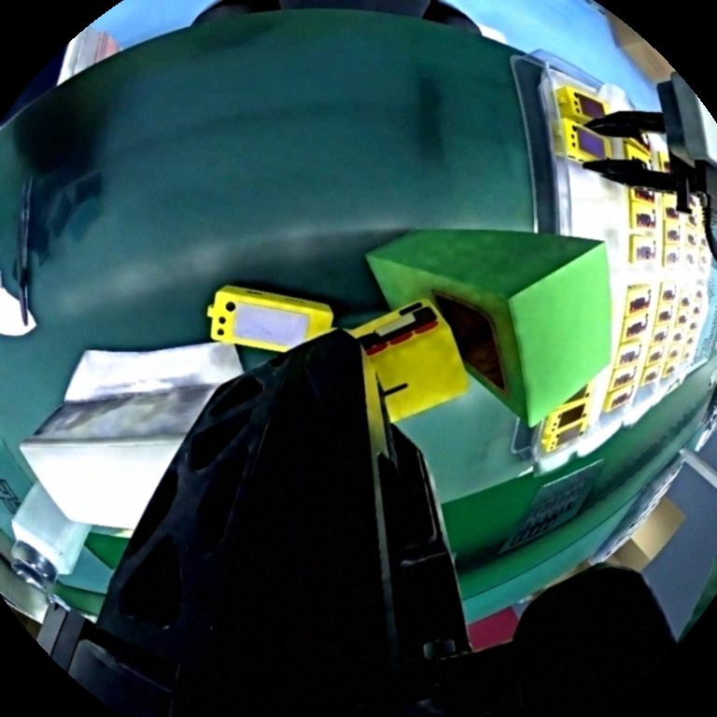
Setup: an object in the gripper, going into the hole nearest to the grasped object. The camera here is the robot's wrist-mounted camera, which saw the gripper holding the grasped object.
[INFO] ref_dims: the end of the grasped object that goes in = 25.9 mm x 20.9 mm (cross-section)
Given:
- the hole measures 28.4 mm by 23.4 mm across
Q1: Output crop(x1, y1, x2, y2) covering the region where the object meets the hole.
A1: crop(330, 240, 530, 440)
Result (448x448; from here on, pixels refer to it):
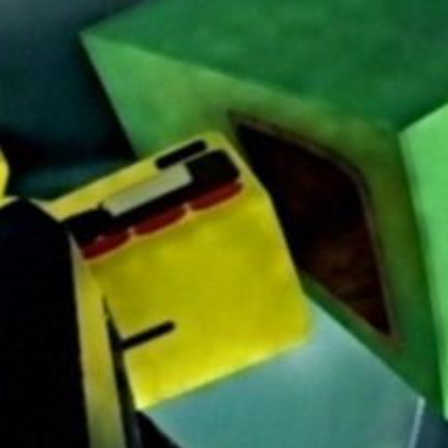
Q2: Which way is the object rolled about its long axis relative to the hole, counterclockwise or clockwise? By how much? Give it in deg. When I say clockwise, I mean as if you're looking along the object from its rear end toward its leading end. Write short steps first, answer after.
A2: Across its leading end, its midline runs from (240,152) to (289,286)
Matched to the hole, that would run from (241,153) to (288,284)
So it's rolled about 2° counterclockwise
Final answer: Counterclockwise, 2 deg
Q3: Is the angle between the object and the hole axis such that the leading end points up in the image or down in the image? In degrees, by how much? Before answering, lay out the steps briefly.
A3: Leading end at (267,222)
20 mm back along its center line: (121,285)
If it were straight, that would be at (126,301)
The difference has a component of 17.1 px up in the image
At about 8.13 px/mm, that's 17.1 / 8.13 = 2.1 mm
Its rear end leans asin(2.1 / 20) = 6° that way, so its leading end points down in the image
Final answer: Down, 6 deg
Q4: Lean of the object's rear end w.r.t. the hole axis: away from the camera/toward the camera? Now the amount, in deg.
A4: Away, 11 deg
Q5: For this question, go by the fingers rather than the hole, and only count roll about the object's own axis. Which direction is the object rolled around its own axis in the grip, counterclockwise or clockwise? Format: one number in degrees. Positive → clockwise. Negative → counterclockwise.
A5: 1
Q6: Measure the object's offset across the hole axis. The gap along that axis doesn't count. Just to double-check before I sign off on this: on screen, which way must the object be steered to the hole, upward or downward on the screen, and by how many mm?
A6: Downward, 2.6 mm
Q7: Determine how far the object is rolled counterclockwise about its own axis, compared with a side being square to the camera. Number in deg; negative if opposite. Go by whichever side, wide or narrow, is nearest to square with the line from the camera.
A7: -28
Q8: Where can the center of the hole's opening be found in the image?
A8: (311,221)
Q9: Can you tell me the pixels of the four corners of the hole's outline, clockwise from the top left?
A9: (233,116), (353,172), (393,344), (282,254)
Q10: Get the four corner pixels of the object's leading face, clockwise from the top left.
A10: (217,124), (270,189), (320,339), (264,244)
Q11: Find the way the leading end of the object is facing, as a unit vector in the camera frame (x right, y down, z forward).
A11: [0.90, -0.39, -0.20]
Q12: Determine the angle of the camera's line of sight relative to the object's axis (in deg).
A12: 84 deg
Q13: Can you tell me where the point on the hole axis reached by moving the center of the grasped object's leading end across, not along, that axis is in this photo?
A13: (277,241)
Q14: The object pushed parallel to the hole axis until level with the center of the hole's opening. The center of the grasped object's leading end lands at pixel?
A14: (301,203)
